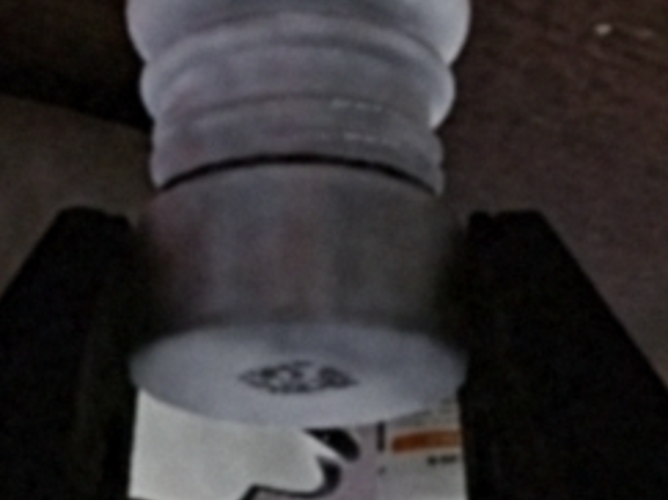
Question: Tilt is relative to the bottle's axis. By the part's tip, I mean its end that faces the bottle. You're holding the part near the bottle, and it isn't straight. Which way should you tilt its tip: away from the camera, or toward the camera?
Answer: toward
